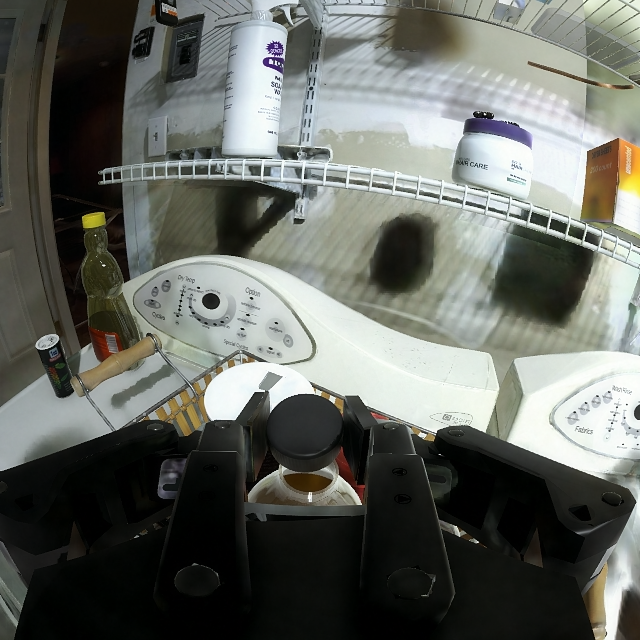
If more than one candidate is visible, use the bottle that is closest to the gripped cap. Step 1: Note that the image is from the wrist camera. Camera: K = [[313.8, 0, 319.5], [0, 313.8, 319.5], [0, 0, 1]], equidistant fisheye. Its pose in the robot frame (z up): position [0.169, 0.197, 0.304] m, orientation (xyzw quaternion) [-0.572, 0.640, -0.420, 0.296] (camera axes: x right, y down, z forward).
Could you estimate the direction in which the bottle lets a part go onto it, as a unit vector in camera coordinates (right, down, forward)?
[-0.10, 0.88, 0.47]
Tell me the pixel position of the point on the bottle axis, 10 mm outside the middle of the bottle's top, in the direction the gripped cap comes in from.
x=310, y=455
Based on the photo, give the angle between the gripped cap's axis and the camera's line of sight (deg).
28°
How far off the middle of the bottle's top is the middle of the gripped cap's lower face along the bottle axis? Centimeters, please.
1.5 cm
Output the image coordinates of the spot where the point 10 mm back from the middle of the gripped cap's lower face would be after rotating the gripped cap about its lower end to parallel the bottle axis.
x=307, y=423
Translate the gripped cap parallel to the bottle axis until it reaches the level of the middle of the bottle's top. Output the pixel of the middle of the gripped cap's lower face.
x=303, y=461
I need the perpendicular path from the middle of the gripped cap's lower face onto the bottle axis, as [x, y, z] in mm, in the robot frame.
[-4.5, -1.7, 0.0]
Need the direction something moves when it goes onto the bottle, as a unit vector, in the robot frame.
[0.00, 0.00, -1.00]
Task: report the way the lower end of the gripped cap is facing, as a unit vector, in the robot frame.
[0.18, -0.11, -0.98]
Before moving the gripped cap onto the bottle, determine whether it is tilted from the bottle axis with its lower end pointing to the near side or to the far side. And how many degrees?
Far side, 12°
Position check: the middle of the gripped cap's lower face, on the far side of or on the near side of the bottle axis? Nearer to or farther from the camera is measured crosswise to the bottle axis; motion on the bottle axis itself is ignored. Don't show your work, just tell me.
Far side
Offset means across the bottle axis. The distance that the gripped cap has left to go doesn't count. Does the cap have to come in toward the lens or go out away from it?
in
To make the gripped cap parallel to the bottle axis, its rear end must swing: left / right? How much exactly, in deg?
Right, 3°
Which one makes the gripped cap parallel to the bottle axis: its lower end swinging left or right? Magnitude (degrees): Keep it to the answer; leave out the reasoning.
Left, 3°
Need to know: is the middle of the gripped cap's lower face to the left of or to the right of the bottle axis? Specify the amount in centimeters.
Left, 0.3 cm
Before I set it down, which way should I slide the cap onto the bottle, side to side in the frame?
Right
